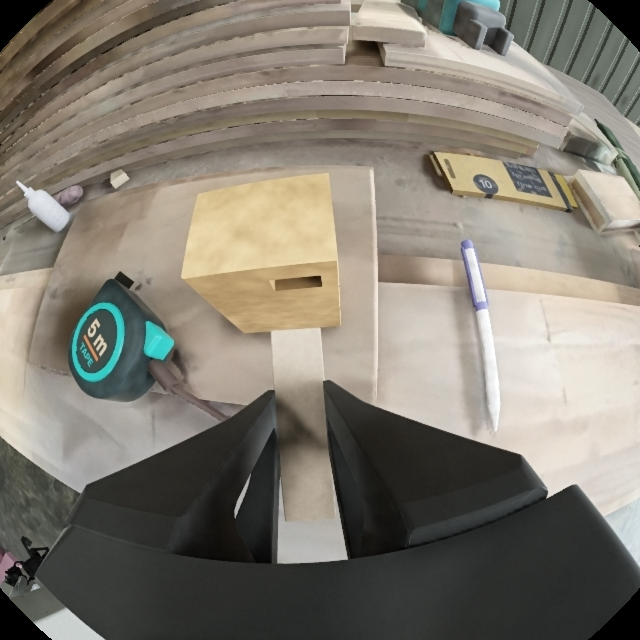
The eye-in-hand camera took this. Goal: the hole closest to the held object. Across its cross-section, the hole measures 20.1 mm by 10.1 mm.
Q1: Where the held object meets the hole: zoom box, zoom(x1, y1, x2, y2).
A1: zoom(120, 200, 470, 550)
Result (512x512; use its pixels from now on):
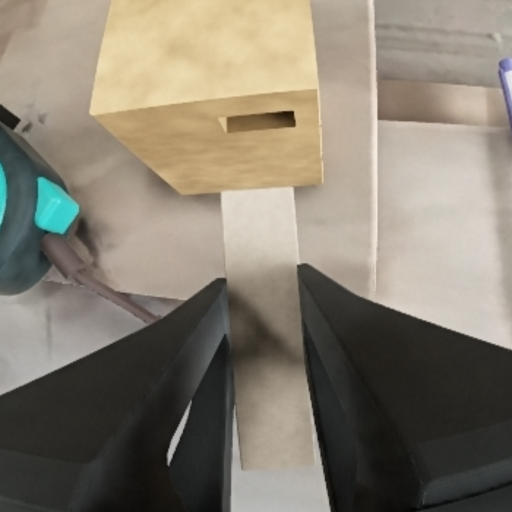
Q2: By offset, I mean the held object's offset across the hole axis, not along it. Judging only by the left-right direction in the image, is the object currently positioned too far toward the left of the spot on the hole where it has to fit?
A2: Yes
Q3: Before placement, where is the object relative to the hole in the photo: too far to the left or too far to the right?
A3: It's too far to the left.
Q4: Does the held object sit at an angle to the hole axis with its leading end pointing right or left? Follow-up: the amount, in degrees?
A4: 1.5 degrees left
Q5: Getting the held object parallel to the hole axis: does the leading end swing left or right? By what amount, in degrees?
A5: 1.5 degrees right
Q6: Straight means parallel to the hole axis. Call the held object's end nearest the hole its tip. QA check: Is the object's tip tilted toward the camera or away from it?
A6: The tip is tilted 2.4° toward the camera.
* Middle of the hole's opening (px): x=258, y=122
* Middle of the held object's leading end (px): x=257, y=192
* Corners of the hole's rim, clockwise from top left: x=217, y=117, x=293, y=110, x=296, y=126, x=226, y=133
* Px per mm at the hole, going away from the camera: 1.6
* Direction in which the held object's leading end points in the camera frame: [-0.08, -0.96, 0.28]
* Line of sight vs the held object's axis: 75.7 degrees
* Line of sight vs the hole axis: 63.8 degrees
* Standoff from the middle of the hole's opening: 19.7 mm
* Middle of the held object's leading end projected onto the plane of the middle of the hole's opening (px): x=255, y=122
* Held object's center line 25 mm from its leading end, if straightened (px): x=261, y=291
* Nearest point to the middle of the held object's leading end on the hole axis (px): x=260, y=191
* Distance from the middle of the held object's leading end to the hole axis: 0.8 mm
